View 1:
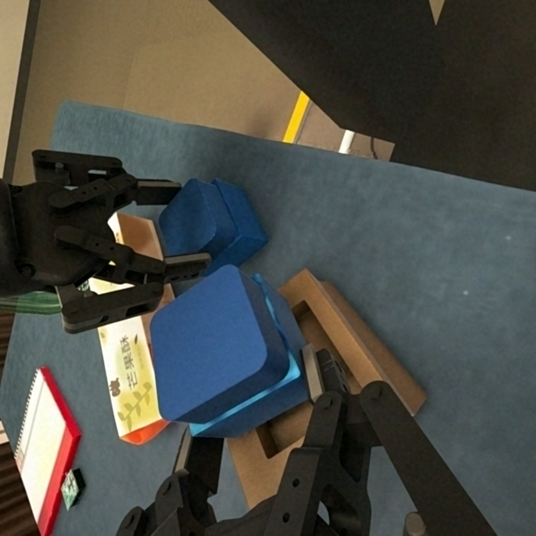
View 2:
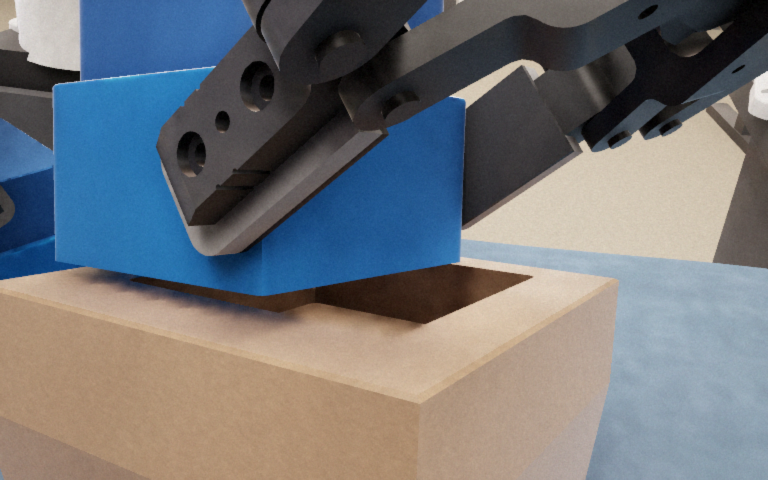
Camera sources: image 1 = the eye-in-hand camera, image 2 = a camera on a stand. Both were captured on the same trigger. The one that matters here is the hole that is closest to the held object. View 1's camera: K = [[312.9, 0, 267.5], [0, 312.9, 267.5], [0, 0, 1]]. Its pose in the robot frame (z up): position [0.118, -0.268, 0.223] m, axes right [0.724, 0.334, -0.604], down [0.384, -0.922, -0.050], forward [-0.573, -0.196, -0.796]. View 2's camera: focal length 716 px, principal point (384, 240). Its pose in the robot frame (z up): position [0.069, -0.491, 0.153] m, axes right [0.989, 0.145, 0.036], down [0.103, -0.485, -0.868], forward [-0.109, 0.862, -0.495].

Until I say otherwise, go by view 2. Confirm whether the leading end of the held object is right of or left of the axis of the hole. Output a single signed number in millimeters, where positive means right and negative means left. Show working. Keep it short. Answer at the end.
Leading end at (266, 261), hole at (344, 277)
Gap along the axis ≈ 3.5 mm
Pushed straight in, it lands at (265, 276)
Its miss has a component of 78.4 px left
Scale that way ≈ 4.51 px/mm
Offset = 78.4 / 4.51 = 17.4 mm
Final answer: -17.4
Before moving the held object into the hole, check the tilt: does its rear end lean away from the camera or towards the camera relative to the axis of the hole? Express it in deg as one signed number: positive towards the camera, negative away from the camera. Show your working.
If it were straight, the held object would be seen about 79° from end-on
It's seen about 83° from end-on
Its rear end leans 83 - 79 = 4° away from the camera, so its leading end points towards the camera
Final answer: -4
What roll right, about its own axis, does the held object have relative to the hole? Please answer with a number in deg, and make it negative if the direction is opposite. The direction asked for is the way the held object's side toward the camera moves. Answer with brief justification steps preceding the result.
Across its leading end, its midline runs from (141, 276) to (355, 250)
Matched to the hole, that would run from (151, 277) to (347, 249)
So it's rolled about 5° left
Final answer: -5
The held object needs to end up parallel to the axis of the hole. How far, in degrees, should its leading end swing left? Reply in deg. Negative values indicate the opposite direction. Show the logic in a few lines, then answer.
Leading end at (266, 261)
10 mm back along its center line: (266, 216)
If it were straight, that would be at (266, 216)
The difference has a component of 0.6 px left
At about 4.61 px/mm, that's 0.6 / 4.61 = 0.1 mm
Its rear end leans asin(0.1 / 10) = 1° that way, so its leading end points right
Final answer: 1
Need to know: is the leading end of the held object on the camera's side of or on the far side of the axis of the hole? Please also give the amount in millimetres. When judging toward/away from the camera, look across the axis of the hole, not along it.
0.2 mm to the camera's side
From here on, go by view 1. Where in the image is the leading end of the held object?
(261, 362)
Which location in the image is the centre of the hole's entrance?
(287, 373)
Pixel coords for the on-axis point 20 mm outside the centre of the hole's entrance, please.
(271, 368)
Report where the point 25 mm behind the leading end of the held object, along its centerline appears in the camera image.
(239, 353)
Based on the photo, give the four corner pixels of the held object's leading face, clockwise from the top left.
(209, 343), (285, 296), (328, 388), (233, 439)
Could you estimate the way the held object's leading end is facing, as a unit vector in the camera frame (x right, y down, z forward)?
[0.47, 0.45, 0.76]
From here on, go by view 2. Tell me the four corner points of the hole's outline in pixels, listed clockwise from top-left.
(124, 279), (315, 244), (536, 276), (394, 337)
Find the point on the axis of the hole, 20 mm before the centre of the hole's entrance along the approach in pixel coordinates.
(346, 189)
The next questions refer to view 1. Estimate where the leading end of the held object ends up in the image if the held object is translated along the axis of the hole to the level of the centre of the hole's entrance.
(263, 363)
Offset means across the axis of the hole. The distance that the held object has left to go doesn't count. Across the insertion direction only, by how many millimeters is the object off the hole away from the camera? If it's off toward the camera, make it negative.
+17.3 mm
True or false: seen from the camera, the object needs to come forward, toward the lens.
True
